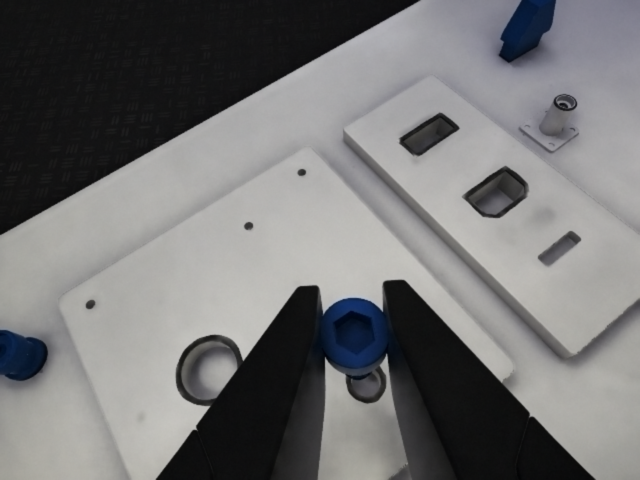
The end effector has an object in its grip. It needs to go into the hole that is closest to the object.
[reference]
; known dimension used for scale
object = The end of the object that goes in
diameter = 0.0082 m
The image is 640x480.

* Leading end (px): (357, 362)
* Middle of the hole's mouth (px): (365, 380)
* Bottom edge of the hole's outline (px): (366, 396)
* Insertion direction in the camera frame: [0.08, 0.45, 0.89]
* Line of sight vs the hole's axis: 8°
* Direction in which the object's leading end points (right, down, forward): [0.10, 0.46, 0.88]
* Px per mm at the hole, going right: 3.3

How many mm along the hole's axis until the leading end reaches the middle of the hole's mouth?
Can't tell exactly when looking along the axis: roughly 28 to 43 mm. A side view would settle it.
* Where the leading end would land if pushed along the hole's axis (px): (356, 381)

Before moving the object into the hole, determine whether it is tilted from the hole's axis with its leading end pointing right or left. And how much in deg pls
Right, 1°

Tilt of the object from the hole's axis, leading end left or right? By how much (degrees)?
Right, 1°
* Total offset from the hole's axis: 3 mm
